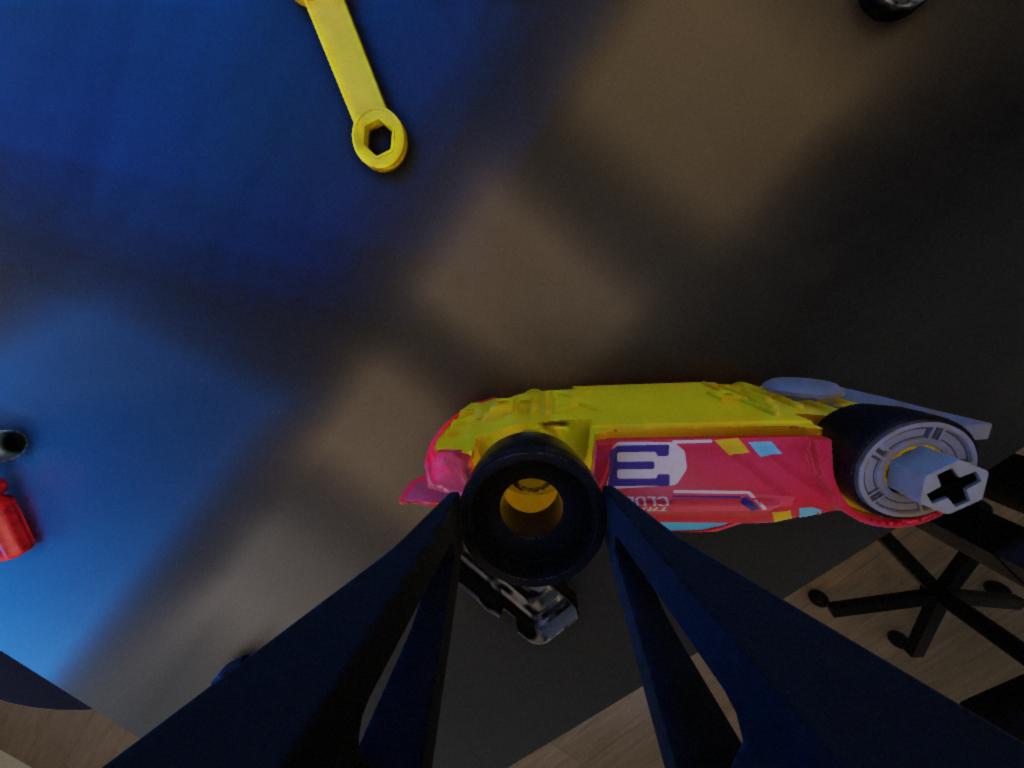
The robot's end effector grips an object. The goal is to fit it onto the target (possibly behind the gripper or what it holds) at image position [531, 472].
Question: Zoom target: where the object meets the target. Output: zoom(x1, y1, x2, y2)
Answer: zoom(470, 390, 640, 560)
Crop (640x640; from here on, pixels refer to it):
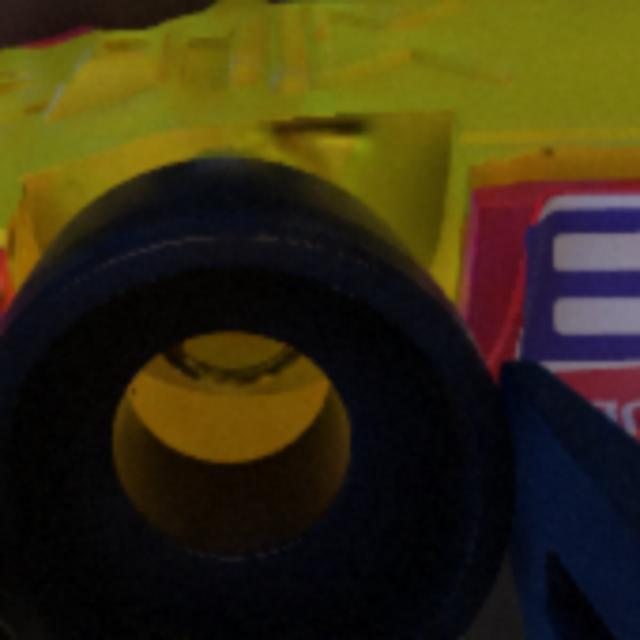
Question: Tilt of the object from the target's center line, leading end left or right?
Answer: left
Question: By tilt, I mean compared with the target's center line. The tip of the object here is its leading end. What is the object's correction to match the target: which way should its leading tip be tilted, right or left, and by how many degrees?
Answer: Right, 3 degrees
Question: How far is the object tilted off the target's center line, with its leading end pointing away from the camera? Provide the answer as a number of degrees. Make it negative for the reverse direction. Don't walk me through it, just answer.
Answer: 4
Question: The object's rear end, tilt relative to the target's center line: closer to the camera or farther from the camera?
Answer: closer
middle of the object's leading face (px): (226, 363)
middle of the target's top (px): (230, 309)
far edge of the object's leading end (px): (217, 561)
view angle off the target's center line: 29°
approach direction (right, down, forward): [0.08, -0.22, 0.97]
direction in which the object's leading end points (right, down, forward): [0.03, -0.15, 0.99]
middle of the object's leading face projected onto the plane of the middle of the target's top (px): (229, 310)
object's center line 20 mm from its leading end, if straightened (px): (220, 491)
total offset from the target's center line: 0.2 mm
